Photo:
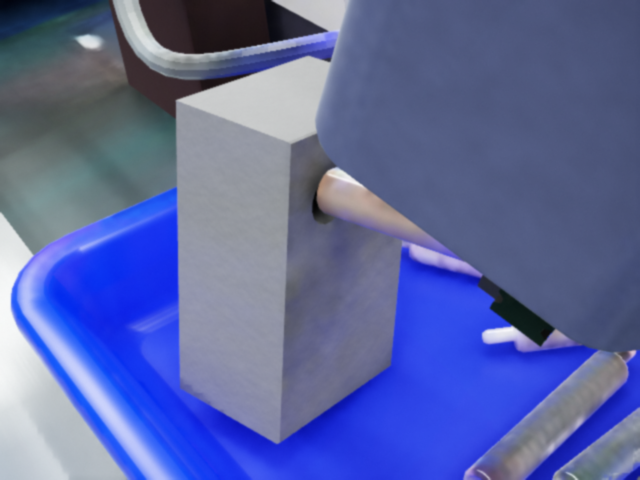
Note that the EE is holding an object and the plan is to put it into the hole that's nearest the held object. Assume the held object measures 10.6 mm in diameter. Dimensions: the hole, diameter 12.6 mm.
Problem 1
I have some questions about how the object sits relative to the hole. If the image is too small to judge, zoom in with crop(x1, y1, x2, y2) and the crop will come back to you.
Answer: crop(280, 100, 420, 240)
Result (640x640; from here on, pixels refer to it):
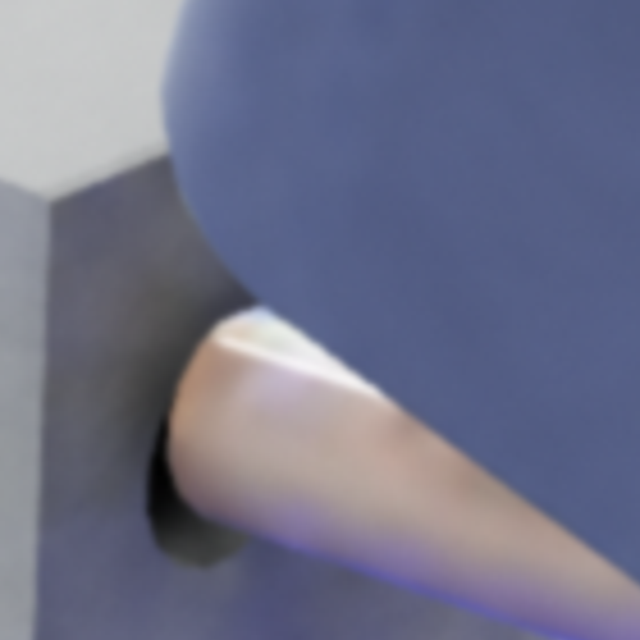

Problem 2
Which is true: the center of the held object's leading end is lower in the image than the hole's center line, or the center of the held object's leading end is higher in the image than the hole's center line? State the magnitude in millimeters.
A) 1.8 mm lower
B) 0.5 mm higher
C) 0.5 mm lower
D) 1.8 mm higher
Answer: D

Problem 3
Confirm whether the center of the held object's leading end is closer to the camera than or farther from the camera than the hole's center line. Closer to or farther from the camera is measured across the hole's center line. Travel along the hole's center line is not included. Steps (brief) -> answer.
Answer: Leading end at (229, 410), hole at (228, 449)
Gap along the axis ≈ 2.7 mm
Pushed straight in, it lands at (187, 393)
Its miss has a component of 58.7 px closer to the camera
Scale that way ≈ 11.17 px/mm
Offset = 58.7 / 11.17 = 5.3 mm
Answer: closer

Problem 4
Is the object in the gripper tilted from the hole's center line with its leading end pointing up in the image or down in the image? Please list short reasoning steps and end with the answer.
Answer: Leading end at (229, 410)
10 mm back along its center line: (395, 465)
If it were straight, that would be at (391, 473)
The difference has a component of 9.4 px up in the image
At about 20.86 px/mm, that's 9.4 / 20.86 = 0.5 mm
Its back end leans asin(0.5 / 10) = 3° that way, so its leading end points down in the image
Answer: down

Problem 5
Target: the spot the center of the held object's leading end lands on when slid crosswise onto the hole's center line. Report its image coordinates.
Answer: (270, 466)
